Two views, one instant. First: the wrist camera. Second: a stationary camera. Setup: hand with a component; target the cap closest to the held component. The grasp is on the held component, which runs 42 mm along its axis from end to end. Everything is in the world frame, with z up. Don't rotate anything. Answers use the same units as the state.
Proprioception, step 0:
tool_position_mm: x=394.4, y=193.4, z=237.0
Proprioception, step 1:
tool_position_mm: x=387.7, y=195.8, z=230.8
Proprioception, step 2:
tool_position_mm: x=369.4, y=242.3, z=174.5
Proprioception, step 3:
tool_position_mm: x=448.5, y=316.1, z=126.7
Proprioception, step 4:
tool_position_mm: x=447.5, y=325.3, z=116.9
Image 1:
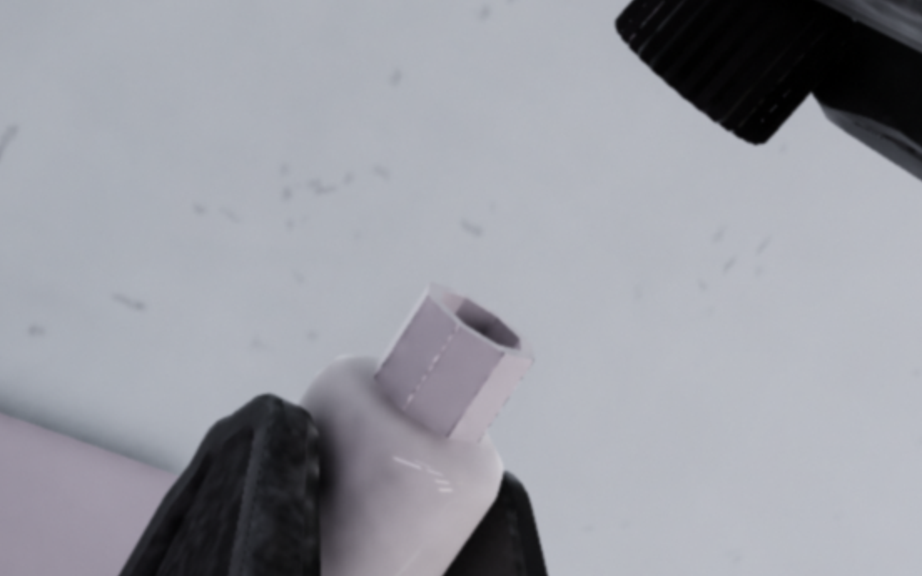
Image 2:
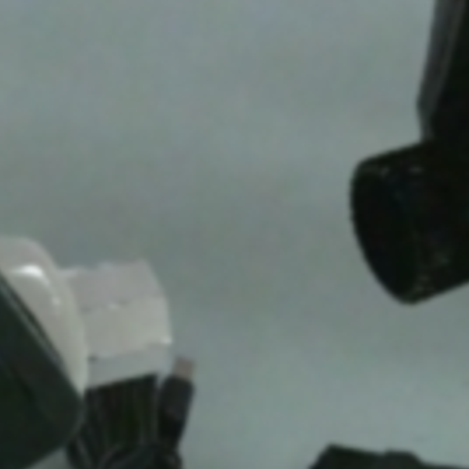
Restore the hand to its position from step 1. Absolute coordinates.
x=387.7, y=195.8, z=230.8
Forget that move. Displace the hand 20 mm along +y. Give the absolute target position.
x=447.5, y=345.3, z=116.9
